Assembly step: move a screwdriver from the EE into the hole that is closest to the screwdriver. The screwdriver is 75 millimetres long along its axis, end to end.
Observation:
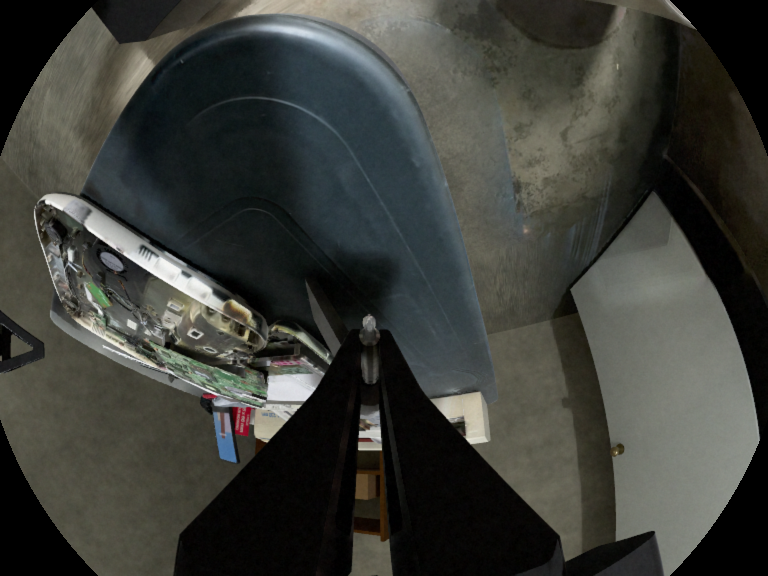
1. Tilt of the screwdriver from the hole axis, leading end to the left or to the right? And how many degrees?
3 deg right
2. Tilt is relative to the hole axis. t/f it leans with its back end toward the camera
true
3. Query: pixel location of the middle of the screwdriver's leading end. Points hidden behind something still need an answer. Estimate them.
(370, 376)
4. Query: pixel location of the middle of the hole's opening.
(369, 376)
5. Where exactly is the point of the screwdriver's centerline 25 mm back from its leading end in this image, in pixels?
(370, 365)
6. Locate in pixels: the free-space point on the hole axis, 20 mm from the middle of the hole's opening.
(372, 364)
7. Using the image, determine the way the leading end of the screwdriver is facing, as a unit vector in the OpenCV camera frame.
[-0.04, 0.50, 0.87]
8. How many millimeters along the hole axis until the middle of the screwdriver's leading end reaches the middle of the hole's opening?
0.4 mm
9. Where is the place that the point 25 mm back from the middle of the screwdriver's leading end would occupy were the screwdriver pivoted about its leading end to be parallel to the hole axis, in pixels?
(374, 361)
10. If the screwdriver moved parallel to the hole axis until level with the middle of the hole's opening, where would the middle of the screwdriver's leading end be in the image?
(370, 377)
